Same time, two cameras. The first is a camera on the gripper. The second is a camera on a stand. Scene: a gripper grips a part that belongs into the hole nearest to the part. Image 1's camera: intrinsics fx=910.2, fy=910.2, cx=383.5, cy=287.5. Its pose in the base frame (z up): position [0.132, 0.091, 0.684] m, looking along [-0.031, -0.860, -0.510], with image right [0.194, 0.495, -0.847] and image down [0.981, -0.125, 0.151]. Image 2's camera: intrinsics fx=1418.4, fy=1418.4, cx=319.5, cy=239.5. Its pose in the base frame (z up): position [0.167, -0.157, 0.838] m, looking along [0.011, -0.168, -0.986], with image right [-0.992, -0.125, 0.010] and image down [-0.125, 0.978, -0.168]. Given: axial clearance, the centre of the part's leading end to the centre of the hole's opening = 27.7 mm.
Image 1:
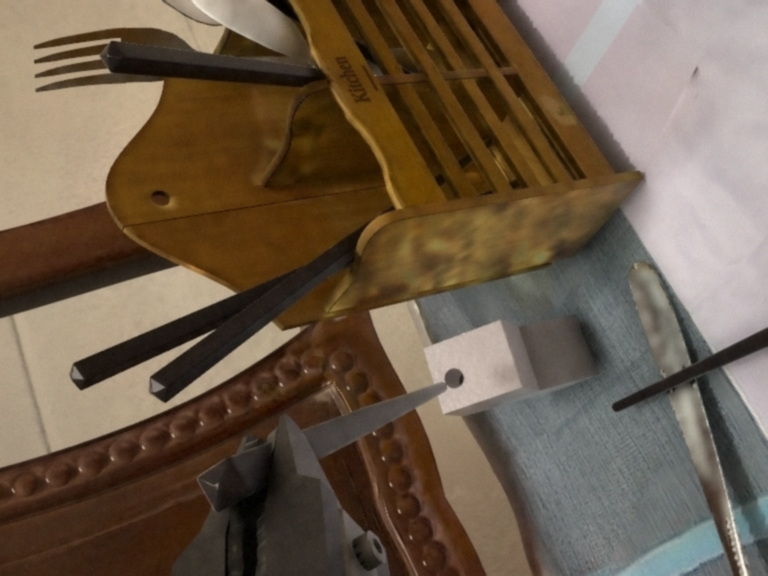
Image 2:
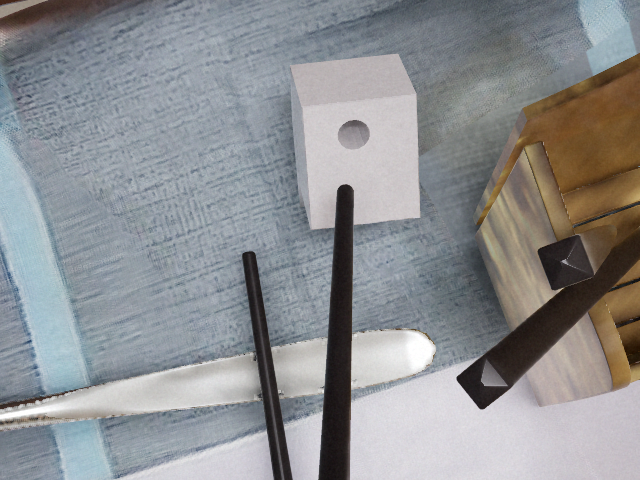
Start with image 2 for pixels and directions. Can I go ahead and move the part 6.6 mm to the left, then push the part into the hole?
No. That move goes the wrong way. Swing the part's rear end 11° to the right and 6° nearer to the camera, pivoting on its leading end. Shift the part 6.6 mm to the right. Then push it straight in.
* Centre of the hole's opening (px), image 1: (454, 378)
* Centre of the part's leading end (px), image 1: (442, 387)
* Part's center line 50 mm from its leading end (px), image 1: (421, 396)
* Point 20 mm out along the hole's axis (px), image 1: (439, 375)
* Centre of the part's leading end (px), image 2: (345, 189)
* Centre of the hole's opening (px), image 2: (353, 134)
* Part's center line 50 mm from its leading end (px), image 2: (340, 314)
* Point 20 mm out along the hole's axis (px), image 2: (364, 166)
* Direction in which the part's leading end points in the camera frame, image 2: [0.04, -0.62, 0.79]
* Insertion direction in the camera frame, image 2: [-0.12, -0.49, 0.86]
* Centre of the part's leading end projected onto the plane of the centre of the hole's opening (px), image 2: (331, 144)
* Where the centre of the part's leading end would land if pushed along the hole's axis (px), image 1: (462, 390)
